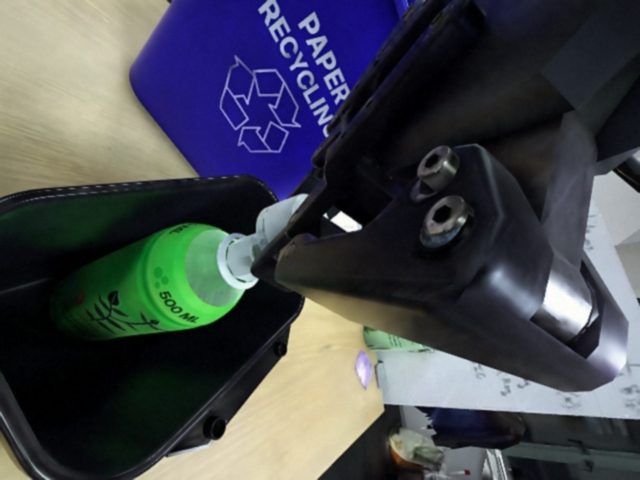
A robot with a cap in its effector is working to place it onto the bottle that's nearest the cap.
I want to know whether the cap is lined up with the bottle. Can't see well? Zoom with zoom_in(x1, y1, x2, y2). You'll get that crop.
zoom_in(170, 160, 310, 300)
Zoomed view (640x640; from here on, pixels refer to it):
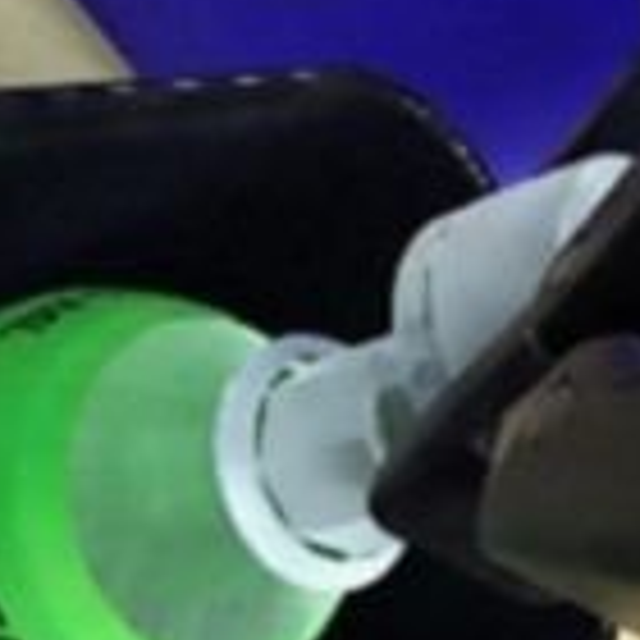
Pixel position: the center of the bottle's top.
(439, 427)
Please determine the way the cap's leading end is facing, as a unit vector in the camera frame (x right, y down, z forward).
[-0.83, 0.24, 0.51]
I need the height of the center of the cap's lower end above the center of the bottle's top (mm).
18.1 mm
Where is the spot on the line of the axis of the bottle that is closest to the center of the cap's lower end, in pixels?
(562, 392)
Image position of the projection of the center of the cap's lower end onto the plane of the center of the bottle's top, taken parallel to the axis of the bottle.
(370, 394)
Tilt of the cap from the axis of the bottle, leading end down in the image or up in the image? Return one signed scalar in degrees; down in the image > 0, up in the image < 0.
+1
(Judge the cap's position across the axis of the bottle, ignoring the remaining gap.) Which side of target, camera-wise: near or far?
Near.
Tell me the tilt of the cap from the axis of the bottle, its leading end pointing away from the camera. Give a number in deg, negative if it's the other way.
+1
